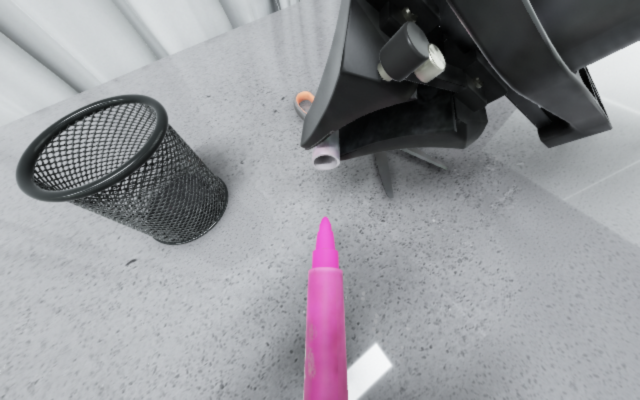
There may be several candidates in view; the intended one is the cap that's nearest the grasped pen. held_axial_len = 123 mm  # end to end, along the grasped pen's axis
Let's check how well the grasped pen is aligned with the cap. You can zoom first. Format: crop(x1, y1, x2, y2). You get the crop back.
crop(230, 130, 410, 310)
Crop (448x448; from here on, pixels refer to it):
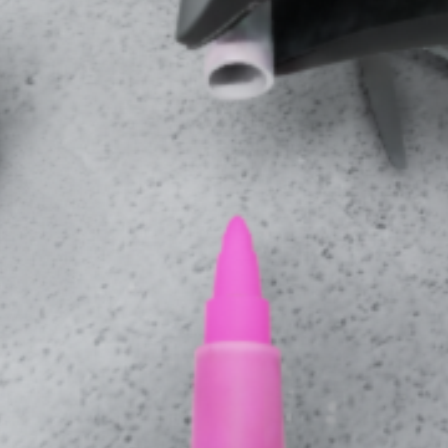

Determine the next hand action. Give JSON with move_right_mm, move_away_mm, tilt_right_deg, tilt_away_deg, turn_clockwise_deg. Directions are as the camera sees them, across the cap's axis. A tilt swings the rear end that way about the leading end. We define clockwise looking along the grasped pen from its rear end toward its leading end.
{"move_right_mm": 0.3, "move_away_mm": -3.2, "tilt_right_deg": 0, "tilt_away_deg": 2, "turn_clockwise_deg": 0}
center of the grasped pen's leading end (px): (237, 216)
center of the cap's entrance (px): (237, 81)
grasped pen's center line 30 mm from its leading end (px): (237, 379)
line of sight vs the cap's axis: 54 deg
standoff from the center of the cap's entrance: 3.00 cm
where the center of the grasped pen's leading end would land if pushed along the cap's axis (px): (236, 89)
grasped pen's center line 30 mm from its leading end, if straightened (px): (238, 380)
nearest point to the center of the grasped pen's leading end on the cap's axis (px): (238, 210)
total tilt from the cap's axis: 2 deg
